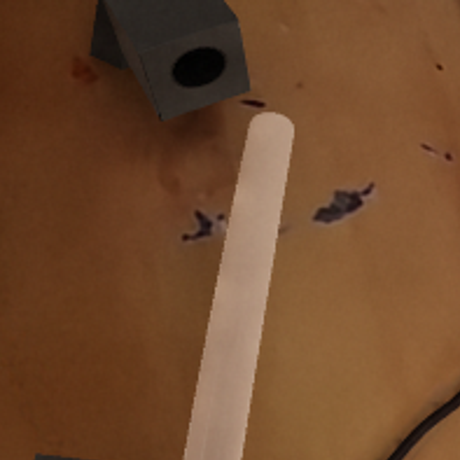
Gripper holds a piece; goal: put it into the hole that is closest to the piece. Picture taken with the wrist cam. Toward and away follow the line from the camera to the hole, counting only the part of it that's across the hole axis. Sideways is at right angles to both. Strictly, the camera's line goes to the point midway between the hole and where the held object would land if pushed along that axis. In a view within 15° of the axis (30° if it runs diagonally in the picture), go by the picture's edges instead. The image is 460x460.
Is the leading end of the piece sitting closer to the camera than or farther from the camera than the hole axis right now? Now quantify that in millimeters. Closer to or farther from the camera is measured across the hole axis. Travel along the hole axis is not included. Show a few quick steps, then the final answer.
Leading end at x=271, y=127, hole at x=199, y=67
Gap along the axis ≈ 29.4 mm
Pushed straight in, it lands at x=228, y=62
Its miss has a component of 9.2 px farther from the camera
Scale that way ≈ 2.64 px/mm
Offset = 9.2 / 2.64 = 3.5 mm
Answer: farther, 3.5 mm
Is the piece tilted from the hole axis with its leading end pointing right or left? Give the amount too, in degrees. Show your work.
Leading end at x=271, y=127
50 mm back along its center line: x=249, y=282
If it were straight, that would be at x=361, y=275
The difference has a component of 99.8 px left
At about 4.64 px/mm, that's 99.8 / 4.64 = 21.5 mm
Its back end leans asin(21.5 / 50) = 25° that way, so its leading end points right
Answer: right, 25°
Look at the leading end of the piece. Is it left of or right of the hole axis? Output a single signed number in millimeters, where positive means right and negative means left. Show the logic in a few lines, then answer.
Leading end at x=271, y=127, hole at x=199, y=67
Gap along the axis ≈ 29.4 mm
Pushed straight in, it lands at x=228, y=62
Its miss has a component of 27.0 px right
Scale that way ≈ 3.76 px/mm
Offset = 27.0 / 3.76 = 7.2 mm
Answer: +7.2
